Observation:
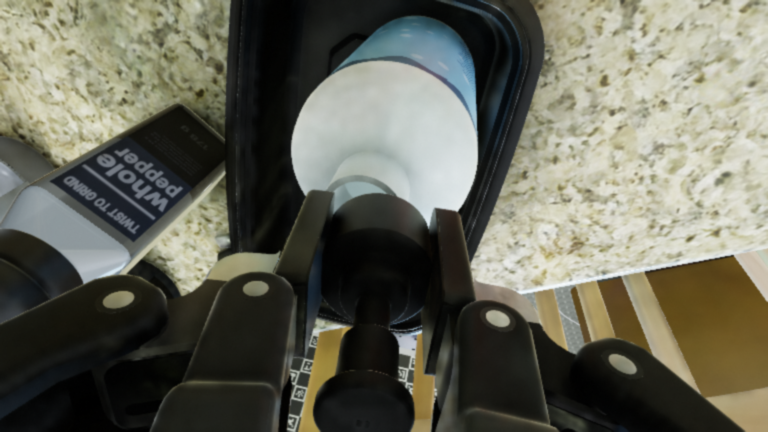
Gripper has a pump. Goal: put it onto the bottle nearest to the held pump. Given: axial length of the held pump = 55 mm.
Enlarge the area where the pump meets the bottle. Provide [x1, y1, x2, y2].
[130, 52, 510, 432]
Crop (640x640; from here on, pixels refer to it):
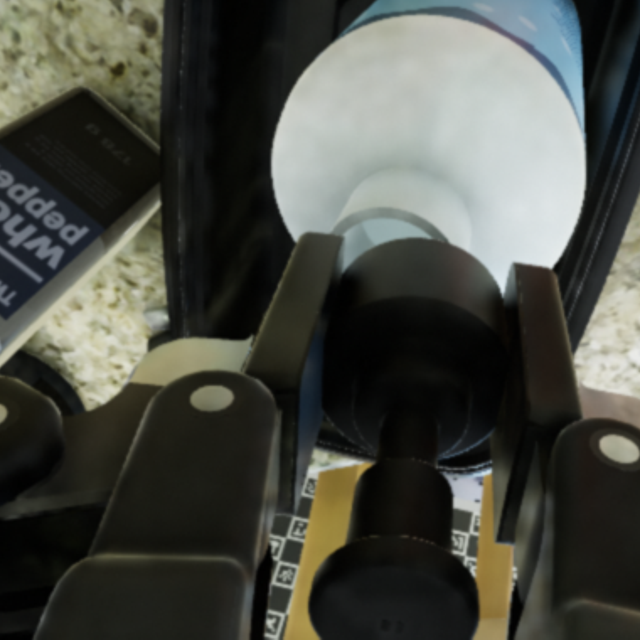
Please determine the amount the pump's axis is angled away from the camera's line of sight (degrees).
31 degrees
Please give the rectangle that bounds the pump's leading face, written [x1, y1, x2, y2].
[332, 235, 505, 384]
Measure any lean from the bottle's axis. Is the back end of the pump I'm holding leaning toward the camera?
Yes.
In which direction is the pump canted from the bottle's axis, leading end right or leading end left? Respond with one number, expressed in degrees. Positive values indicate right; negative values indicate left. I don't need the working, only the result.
-6
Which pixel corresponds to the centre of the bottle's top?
[390, 270]
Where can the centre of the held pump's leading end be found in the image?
[418, 314]
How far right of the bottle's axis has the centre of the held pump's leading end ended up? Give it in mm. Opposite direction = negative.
6.8
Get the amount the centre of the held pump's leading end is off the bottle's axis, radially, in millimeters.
6.8 mm
